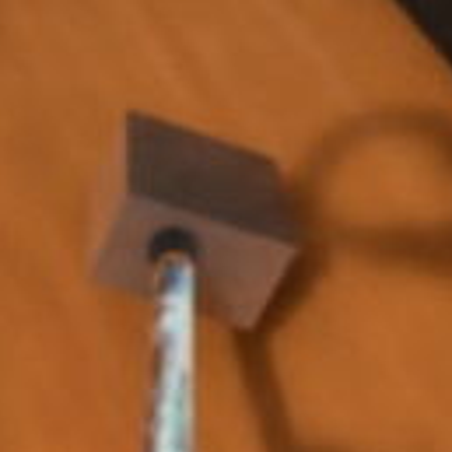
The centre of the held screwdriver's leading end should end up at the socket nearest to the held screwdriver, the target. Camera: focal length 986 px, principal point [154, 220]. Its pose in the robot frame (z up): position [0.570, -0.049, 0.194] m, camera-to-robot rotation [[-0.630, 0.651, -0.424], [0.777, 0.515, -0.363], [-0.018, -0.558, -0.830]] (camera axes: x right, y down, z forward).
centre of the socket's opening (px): [174, 250]
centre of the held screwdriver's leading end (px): [174, 263]
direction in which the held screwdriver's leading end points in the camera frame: [-0.01, -0.49, 0.87]
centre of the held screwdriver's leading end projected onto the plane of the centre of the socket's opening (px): [173, 251]
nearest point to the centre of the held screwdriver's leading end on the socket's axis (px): [175, 261]
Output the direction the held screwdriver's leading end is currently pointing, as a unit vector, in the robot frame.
[-0.68, -0.58, -0.45]
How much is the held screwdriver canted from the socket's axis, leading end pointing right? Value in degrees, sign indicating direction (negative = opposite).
1
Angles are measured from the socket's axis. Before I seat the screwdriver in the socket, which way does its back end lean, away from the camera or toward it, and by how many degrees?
Toward the camera, by 4 degrees.
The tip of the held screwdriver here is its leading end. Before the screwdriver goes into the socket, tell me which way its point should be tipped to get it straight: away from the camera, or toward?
Toward
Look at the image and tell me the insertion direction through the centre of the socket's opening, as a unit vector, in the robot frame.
[-0.69, -0.61, -0.39]
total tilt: 4°
